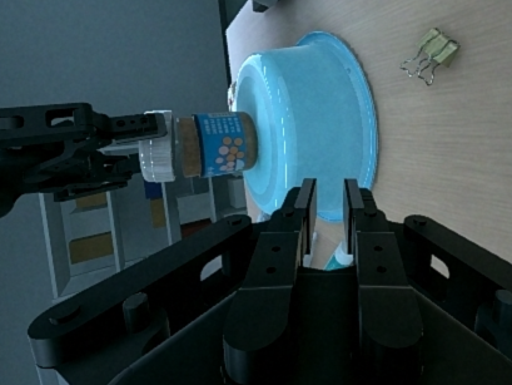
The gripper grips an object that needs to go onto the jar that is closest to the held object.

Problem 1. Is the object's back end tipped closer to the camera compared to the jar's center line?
No

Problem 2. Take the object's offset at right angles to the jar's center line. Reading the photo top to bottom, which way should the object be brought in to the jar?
Toward the bottom

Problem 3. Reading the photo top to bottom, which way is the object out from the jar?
Toward the top

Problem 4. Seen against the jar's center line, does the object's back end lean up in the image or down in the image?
Up

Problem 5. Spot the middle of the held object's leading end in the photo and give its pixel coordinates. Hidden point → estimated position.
(173, 145)

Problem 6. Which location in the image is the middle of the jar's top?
(180, 147)

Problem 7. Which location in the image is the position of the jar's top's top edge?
(177, 117)

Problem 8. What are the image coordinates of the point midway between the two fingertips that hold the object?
(169, 142)

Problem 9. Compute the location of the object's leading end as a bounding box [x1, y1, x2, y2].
[170, 110, 175, 180]

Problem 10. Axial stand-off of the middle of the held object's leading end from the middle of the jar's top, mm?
6 mm

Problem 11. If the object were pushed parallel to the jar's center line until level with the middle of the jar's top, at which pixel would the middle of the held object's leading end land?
(180, 144)

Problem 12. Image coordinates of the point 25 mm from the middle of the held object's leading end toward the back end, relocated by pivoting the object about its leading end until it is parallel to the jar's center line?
(143, 148)
